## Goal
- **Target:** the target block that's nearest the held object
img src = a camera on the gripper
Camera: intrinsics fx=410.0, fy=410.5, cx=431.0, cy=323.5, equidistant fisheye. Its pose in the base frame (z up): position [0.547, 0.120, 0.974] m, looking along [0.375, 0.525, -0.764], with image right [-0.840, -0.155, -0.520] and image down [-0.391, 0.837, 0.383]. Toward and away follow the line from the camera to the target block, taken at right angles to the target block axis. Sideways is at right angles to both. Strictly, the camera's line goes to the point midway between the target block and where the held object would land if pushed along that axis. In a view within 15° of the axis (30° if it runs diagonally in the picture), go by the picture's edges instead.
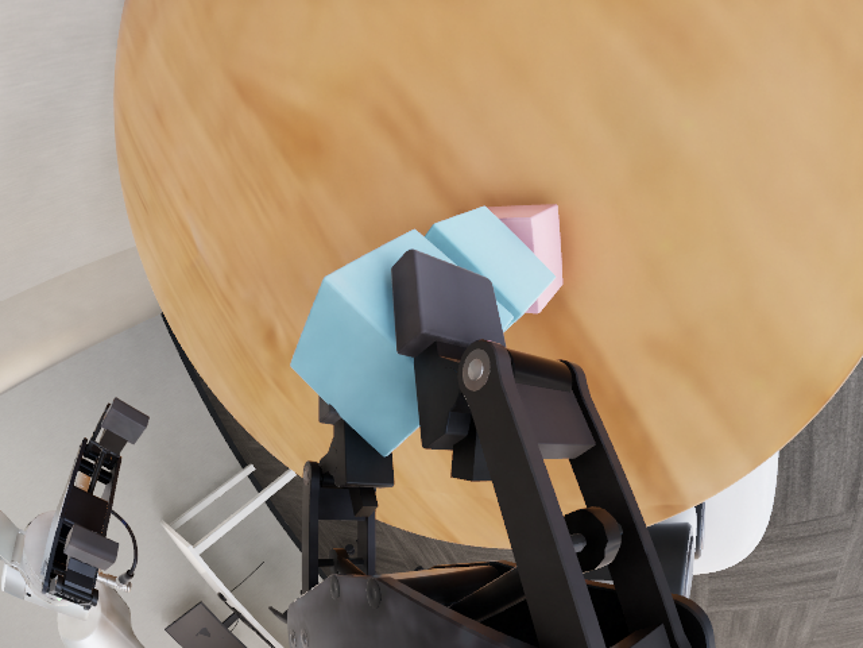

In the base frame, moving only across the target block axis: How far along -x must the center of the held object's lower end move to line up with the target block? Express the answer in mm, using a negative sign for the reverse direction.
+0.2

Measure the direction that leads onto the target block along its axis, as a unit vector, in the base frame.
[0.00, 0.00, -1.00]

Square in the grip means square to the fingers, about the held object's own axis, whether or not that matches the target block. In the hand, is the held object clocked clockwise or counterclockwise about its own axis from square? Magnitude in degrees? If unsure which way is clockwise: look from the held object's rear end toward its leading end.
8.2° counterclockwise

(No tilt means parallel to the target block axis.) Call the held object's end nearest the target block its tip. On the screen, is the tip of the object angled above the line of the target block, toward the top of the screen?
Yes

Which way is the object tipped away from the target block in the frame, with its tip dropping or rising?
rising

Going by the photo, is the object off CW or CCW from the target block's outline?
It's off 2.3° CCW.

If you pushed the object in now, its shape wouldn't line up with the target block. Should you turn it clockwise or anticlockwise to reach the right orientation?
Turn it clockwise.

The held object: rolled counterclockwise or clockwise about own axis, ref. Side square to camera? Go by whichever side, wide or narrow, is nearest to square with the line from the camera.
Counterclockwise

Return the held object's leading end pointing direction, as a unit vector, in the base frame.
[0.04, -0.07, -1.00]

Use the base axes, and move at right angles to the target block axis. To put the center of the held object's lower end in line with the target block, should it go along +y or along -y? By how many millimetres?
0.3 mm +y

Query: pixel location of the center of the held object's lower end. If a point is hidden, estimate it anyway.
(433, 311)

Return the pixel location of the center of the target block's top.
(443, 306)

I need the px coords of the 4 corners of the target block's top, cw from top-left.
(432, 222), (523, 313), (452, 380), (377, 300)

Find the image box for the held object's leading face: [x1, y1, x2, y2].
[367, 227, 515, 383]

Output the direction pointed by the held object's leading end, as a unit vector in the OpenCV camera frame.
[0.50, -0.45, 0.74]

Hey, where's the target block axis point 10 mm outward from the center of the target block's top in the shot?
(421, 321)

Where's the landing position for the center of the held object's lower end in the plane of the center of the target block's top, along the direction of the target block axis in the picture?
(442, 305)
